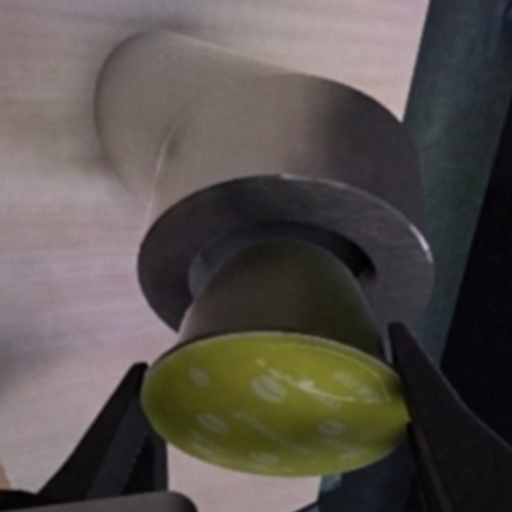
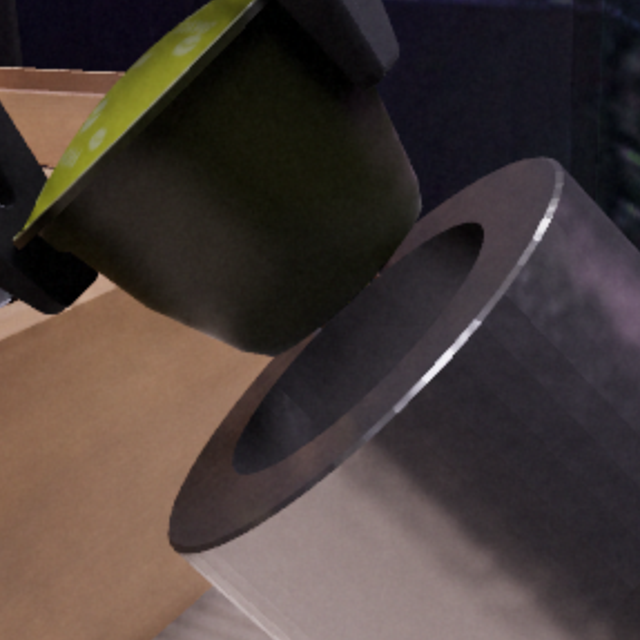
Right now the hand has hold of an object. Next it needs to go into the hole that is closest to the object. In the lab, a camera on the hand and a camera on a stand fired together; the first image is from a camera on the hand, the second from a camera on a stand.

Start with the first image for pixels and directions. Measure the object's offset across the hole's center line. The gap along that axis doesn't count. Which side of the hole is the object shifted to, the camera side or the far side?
The camera side, 8.7 mm.
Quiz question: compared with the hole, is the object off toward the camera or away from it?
Toward it
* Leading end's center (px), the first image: (283, 279)
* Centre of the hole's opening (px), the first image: (282, 287)
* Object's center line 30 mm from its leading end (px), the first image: (277, 393)
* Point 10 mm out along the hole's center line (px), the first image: (281, 320)
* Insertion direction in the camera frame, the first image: [0.07, -0.75, 0.65]
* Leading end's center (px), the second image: (348, 283)
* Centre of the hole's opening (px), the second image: (355, 345)
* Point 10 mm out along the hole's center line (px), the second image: (301, 292)
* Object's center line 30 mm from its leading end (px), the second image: (186, 120)
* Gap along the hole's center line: 5.1 mm
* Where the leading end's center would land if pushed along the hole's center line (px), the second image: (374, 309)
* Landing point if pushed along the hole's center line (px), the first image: (284, 263)
